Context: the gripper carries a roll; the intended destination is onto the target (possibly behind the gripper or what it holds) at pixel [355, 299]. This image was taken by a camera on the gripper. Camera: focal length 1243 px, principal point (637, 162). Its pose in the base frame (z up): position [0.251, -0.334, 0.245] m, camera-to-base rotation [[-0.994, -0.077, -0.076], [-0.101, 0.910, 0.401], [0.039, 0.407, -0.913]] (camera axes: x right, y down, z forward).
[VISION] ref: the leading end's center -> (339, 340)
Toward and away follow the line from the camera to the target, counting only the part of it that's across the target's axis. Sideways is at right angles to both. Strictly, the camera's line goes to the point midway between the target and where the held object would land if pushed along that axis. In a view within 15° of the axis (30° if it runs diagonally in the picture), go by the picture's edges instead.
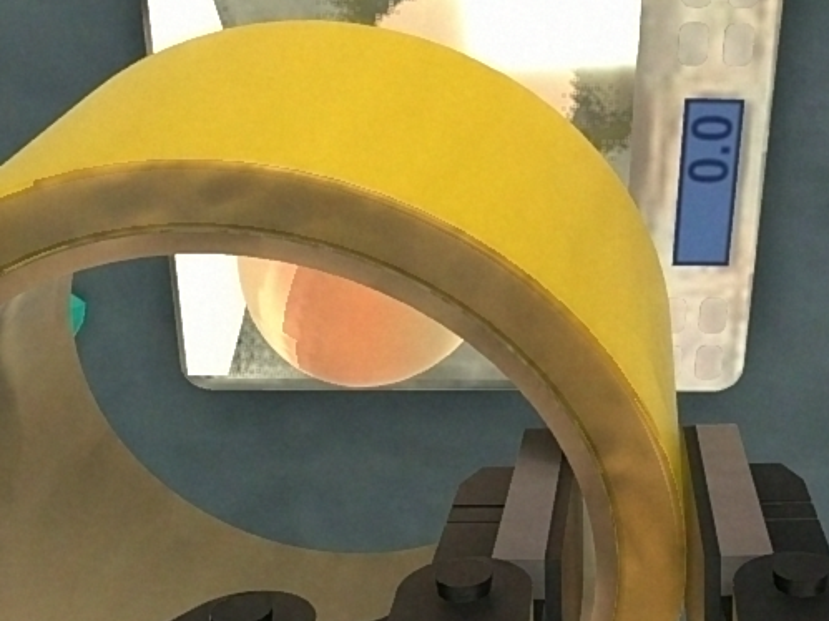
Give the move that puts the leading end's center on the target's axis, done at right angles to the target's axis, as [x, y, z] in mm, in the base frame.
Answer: [1.1, 5.4, 0.0]

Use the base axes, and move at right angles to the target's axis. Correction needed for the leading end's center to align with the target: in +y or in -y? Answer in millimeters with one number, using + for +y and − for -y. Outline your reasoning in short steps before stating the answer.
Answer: Move right ≈ 0.4 mm, along [-0.97, 0.26, 0.00]
Move away from the camera ≈ 5.5 mm, along [0.26, 0.97, 0.00]
y: 0.4 × 0.26 + 5.5 × 0.97 = 5.4 mm
Final answer: 5.4

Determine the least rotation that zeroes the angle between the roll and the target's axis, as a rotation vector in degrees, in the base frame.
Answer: [-2, -2, 0]

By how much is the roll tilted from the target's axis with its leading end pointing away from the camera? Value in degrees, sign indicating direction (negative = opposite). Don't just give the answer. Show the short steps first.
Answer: If it were straight, the roll would be seen about 34° from end-on
It's seen about 33° from end-on
Its tail end leans 34 - 33 = 1° toward the camera, so its leading end points away from the camera
Final answer: 1

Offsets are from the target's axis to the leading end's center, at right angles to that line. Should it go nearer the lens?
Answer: No

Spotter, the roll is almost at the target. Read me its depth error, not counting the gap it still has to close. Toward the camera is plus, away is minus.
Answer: +5.5 mm

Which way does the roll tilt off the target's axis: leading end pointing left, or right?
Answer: Right

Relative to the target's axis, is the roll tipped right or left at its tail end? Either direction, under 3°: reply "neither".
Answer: neither

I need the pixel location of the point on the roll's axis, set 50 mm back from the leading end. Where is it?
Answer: (247, 558)

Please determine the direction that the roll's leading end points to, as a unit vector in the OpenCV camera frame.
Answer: [-0.01, -0.38, 0.93]

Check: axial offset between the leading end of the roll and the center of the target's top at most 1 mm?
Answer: No

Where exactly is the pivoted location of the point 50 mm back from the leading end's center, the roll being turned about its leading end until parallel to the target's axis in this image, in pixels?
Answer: (262, 569)

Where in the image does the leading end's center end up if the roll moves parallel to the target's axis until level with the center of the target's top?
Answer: (362, 272)

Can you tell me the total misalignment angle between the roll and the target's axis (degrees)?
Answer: 3°
